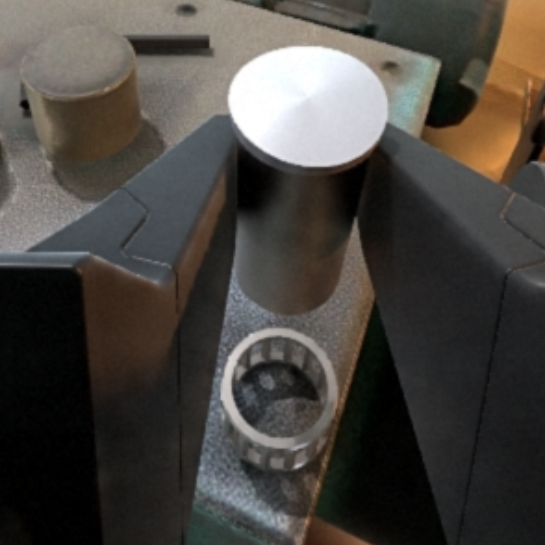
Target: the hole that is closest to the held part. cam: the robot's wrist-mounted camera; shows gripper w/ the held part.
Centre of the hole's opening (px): [279, 384]
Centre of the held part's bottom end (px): [286, 263]
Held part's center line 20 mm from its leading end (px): [294, 203]
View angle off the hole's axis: 22°
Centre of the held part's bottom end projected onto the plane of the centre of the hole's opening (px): [275, 349]
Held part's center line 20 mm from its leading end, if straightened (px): [295, 197]
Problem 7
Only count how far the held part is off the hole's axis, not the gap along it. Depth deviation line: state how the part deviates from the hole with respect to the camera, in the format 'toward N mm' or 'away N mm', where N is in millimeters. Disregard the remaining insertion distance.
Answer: away 6.9 mm
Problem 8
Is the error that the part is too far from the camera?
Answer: Yes
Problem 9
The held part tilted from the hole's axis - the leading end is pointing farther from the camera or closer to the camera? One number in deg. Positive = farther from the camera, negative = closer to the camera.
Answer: +3
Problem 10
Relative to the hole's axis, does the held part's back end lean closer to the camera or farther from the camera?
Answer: Closer
